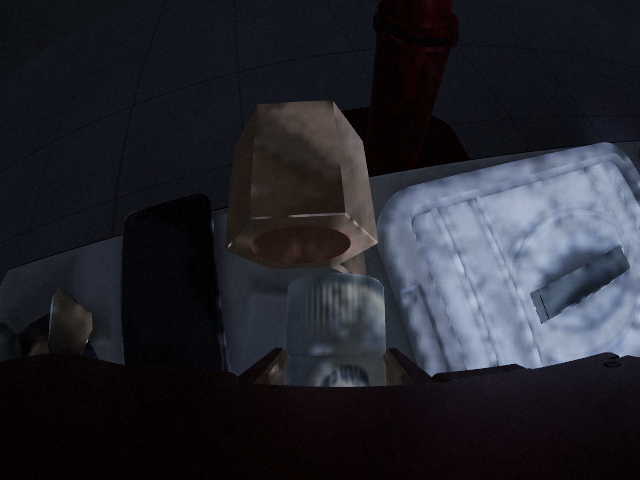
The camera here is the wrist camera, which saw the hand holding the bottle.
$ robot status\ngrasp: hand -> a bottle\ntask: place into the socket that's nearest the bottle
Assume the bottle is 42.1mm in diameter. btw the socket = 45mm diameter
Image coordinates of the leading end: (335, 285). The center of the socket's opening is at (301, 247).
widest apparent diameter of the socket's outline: 99 px
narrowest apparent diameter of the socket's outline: 37 px
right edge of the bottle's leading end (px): (382, 285)
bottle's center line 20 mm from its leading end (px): (335, 330)
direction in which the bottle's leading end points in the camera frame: [0.01, -0.92, 0.39]
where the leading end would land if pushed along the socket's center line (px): (332, 248)

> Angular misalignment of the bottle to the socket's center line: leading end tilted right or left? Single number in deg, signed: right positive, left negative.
4.1

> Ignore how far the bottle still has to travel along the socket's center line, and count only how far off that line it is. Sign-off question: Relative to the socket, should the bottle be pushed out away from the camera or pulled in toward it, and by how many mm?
In toward the camera, 3.1 mm
